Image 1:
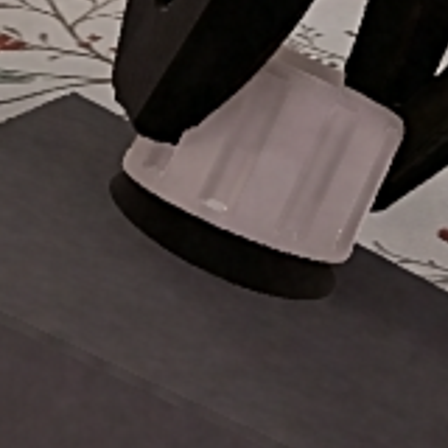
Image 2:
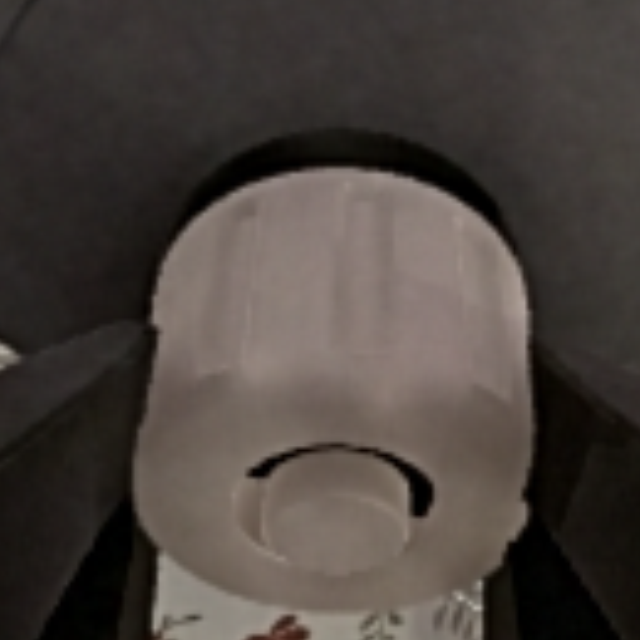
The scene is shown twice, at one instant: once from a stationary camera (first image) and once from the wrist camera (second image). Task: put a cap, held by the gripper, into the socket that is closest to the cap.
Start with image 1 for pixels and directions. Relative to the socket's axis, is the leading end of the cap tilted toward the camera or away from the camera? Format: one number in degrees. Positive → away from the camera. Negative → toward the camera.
-8.6

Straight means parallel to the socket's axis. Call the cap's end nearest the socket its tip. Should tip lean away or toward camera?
away

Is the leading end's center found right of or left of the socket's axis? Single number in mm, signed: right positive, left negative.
-0.1

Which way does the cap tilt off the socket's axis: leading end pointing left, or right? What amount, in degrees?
Right, 3.7 degrees

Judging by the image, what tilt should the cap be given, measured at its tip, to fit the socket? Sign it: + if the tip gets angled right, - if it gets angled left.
-3.7°

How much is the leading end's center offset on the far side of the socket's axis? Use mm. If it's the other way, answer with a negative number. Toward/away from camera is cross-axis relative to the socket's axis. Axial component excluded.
0.1
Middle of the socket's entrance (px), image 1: (228, 233)
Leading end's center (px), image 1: (239, 210)
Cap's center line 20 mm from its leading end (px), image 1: (308, 63)
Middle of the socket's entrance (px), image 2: (338, 294)
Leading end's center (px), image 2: (340, 317)
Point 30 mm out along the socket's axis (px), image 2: (344, 567)
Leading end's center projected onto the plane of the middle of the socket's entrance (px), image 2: (339, 295)
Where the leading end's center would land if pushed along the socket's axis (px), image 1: (227, 232)
